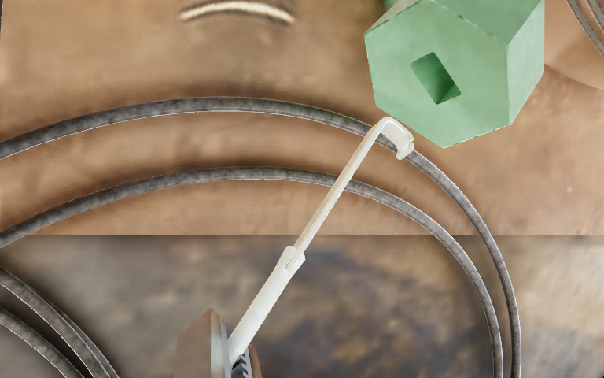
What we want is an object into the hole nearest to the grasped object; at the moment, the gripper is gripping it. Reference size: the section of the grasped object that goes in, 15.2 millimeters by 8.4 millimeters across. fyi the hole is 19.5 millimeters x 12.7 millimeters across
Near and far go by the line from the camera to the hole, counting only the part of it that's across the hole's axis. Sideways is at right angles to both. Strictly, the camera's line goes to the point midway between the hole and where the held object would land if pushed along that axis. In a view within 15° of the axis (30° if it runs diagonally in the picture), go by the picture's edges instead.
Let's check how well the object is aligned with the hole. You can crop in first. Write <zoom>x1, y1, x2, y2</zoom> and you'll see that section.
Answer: <zoom>230, 0, 530, 300</zoom>
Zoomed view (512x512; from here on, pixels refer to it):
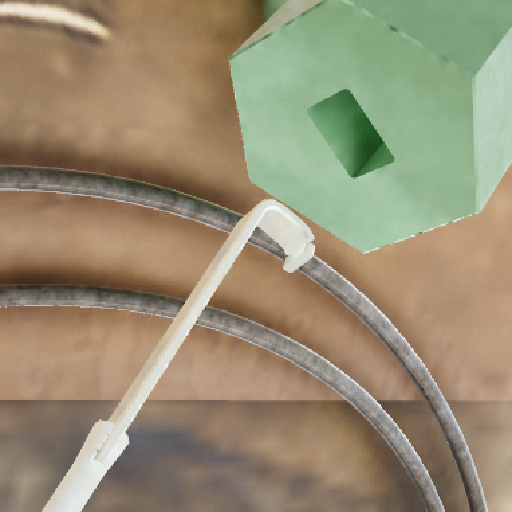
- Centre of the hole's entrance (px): (349, 134)
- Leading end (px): (284, 222)
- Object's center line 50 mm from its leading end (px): (174, 400)
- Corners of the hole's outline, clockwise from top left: (304, 109), (347, 87), (396, 160), (352, 179)
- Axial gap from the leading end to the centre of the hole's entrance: 32 mm
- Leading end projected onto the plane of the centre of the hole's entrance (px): (349, 143)
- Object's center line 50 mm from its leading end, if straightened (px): (158, 377)
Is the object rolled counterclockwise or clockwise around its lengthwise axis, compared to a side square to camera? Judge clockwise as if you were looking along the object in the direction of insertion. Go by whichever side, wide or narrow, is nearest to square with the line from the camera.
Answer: Clockwise
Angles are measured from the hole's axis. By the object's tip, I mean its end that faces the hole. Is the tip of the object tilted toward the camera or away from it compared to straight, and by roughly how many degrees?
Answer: Toward the camera, 3.4°
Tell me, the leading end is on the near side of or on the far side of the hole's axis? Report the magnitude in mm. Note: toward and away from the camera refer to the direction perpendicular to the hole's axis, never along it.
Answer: Far side, 2 mm
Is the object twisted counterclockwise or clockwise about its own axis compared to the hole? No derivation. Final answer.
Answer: Counterclockwise
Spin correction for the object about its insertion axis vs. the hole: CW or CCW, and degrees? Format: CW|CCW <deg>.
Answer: CW 13.5
